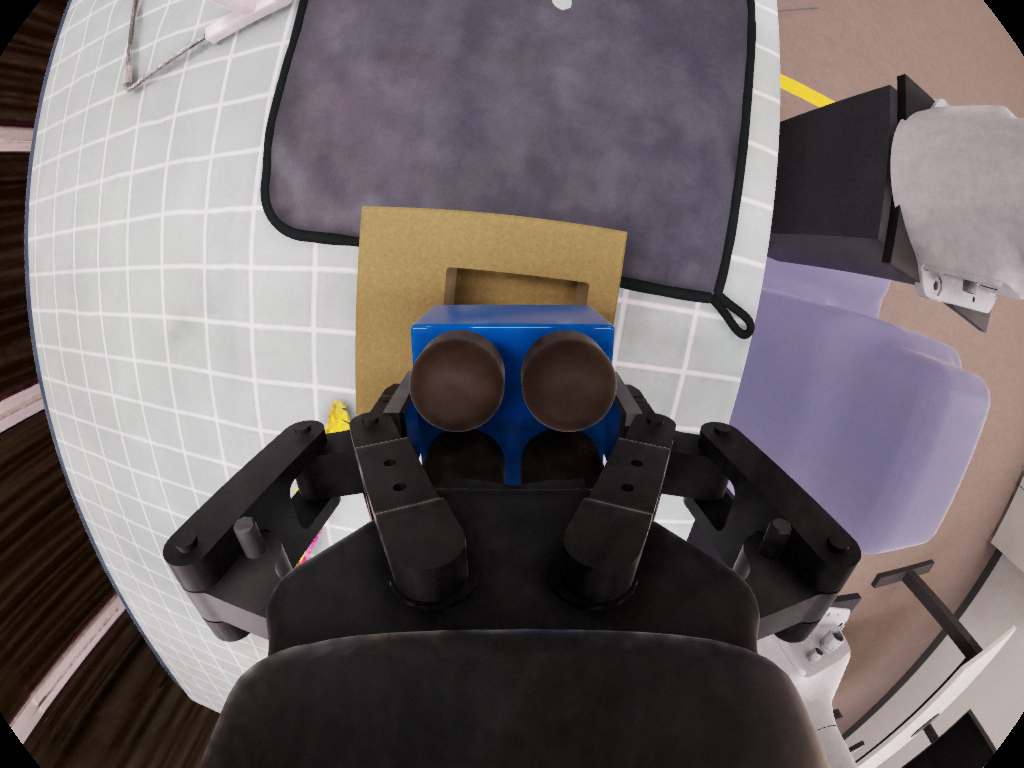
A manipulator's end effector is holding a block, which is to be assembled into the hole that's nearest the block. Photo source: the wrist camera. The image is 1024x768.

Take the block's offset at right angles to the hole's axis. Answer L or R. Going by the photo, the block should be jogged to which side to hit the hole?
L
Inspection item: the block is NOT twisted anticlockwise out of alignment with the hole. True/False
False
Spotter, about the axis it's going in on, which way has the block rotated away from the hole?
Counterclockwise
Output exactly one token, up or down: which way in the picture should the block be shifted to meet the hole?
up
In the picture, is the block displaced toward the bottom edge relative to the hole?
Yes
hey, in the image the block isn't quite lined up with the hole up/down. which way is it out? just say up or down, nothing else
down
